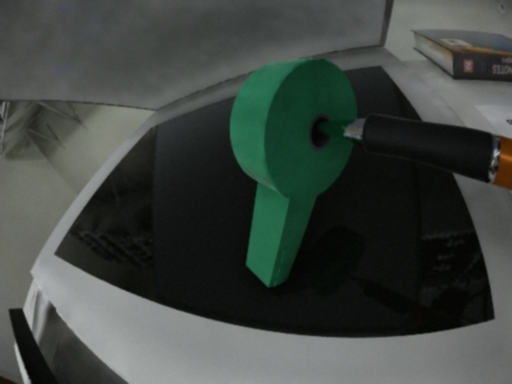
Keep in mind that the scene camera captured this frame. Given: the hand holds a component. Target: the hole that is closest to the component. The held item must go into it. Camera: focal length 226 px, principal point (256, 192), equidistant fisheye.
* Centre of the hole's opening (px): (321, 132)
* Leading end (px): (319, 127)
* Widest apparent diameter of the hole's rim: 31 px
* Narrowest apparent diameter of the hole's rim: 18 px
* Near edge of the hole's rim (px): (311, 130)
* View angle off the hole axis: 53°
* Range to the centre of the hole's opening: 8.3 cm
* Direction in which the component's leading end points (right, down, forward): [-0.65, -0.25, 0.72]
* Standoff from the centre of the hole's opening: 2.4 mm
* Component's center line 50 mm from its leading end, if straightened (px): (472, 176)
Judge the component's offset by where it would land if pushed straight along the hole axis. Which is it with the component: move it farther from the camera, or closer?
Move it farther from the camera, 4.7 mm.
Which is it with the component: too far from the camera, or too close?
Too close to the camera, 4.7 mm.
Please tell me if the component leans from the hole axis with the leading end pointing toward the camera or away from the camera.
Toward
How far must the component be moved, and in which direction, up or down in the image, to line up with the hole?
1.7 mm down
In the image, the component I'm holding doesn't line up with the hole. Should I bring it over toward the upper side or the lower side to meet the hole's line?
lower
